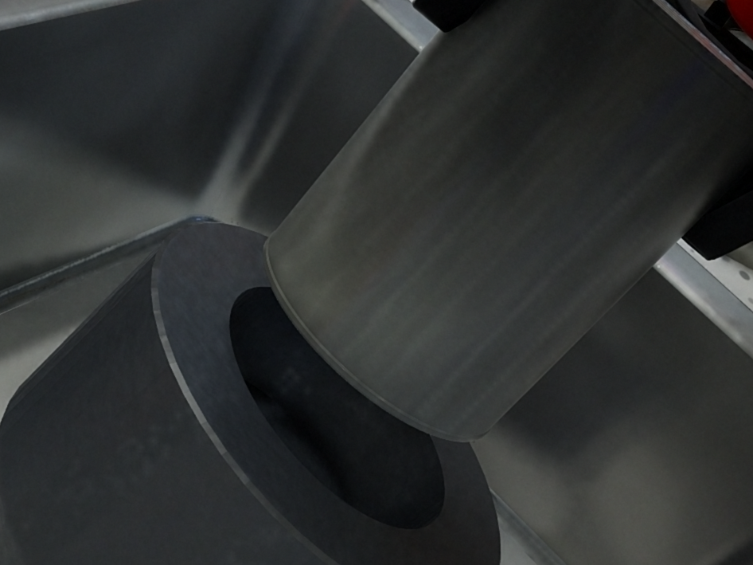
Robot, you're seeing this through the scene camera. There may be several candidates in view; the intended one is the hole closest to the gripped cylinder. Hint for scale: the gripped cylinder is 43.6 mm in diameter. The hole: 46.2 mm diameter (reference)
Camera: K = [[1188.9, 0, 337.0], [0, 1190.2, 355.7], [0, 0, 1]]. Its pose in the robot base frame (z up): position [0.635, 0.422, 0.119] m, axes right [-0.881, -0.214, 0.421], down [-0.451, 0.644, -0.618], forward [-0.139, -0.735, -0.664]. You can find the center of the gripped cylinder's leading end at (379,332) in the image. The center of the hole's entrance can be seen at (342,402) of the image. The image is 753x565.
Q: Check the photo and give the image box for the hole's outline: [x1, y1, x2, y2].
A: [229, 286, 444, 528]
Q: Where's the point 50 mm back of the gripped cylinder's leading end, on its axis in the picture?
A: (615,71)
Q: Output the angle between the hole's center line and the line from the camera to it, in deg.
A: 64.9°
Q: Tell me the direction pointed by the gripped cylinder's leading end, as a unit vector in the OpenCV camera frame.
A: [-0.61, 0.69, 0.39]
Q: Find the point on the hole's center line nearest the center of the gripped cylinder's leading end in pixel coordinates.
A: (403,351)
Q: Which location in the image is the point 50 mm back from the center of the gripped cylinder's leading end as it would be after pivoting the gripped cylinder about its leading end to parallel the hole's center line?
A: (645,103)
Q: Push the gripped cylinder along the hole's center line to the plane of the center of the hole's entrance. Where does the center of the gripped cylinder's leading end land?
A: (318,385)
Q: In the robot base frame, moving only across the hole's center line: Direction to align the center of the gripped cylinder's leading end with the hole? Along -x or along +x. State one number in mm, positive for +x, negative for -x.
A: -4.7
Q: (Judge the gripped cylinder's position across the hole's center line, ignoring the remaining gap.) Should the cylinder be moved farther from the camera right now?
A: Yes
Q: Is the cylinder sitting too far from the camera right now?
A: No
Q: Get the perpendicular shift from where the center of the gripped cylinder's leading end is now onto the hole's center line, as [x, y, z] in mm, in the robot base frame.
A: [-4.7, -0.6, -1.6]
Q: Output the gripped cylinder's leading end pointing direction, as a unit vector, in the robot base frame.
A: [0.18, 0.28, -0.94]
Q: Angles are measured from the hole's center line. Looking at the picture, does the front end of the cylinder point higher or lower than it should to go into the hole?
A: lower
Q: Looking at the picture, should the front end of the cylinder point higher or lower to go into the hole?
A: higher
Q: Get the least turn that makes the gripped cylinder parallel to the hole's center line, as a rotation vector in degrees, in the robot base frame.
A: [-2, -6, -2]
